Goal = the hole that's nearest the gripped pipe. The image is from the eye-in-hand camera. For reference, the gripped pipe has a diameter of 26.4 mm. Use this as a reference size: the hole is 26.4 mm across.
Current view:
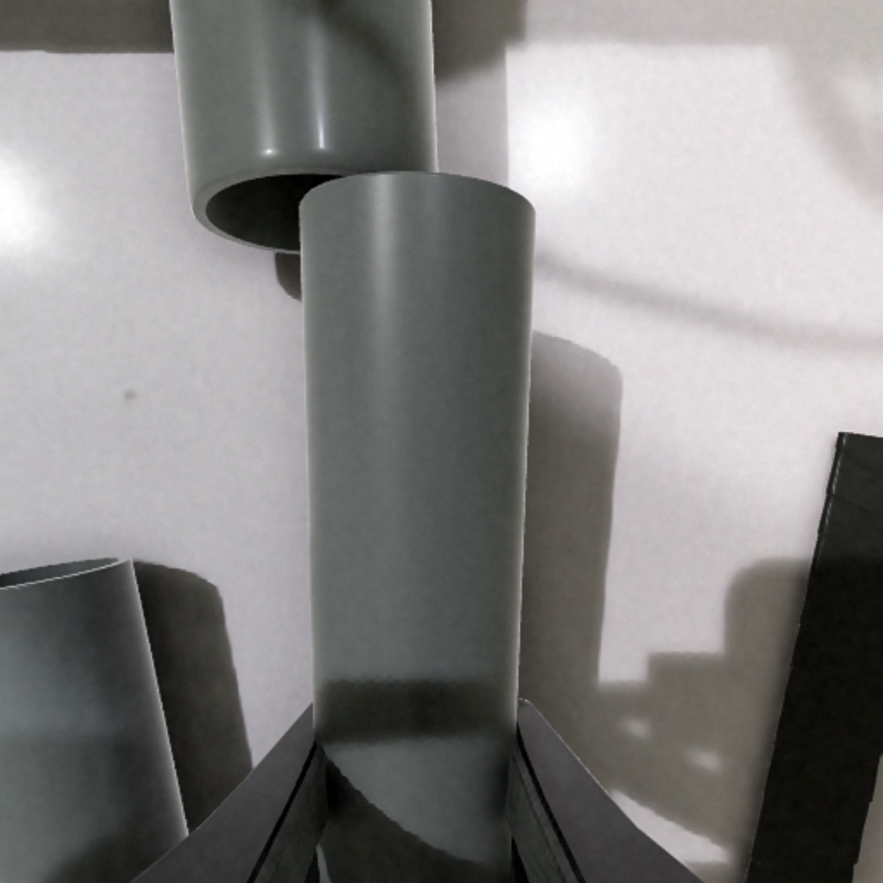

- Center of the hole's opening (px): (318, 217)
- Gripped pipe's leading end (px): (418, 213)
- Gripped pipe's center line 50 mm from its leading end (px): (416, 635)
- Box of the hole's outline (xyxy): [208, 173, 422, 249]
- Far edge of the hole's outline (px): (326, 249)
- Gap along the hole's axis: 4.7 mm
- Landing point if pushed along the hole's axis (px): (416, 168)
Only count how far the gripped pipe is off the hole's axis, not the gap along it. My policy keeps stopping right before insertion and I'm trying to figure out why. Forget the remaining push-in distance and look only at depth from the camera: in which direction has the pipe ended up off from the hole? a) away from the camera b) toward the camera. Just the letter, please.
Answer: b
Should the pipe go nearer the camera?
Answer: No
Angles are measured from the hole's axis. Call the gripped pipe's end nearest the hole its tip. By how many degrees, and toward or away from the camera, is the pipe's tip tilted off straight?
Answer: 3 degrees, toward the camera.
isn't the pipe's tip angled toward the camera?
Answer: yes
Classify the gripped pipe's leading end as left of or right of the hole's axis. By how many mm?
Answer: Right, 12.2 mm
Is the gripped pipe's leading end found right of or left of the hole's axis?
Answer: Right
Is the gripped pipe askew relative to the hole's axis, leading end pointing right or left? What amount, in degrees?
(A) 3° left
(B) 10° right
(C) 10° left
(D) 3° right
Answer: D
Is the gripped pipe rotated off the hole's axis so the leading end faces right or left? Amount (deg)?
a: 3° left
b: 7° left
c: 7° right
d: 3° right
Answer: d
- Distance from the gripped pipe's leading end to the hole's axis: 19.5 mm
